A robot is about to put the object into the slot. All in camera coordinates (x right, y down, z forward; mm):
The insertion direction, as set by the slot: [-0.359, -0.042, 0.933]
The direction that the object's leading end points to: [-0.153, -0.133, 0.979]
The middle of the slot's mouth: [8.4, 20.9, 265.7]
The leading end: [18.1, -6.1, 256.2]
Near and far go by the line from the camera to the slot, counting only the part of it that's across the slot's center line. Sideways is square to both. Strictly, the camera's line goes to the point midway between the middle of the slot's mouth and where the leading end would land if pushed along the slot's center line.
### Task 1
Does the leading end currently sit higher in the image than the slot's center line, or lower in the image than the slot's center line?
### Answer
Higher

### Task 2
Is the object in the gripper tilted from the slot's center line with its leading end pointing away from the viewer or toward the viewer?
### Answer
Away

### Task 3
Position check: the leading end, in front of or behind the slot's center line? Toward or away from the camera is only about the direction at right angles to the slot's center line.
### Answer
Behind

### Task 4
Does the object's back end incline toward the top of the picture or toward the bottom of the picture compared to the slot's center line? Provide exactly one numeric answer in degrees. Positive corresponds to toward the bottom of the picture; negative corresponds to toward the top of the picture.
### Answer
+7
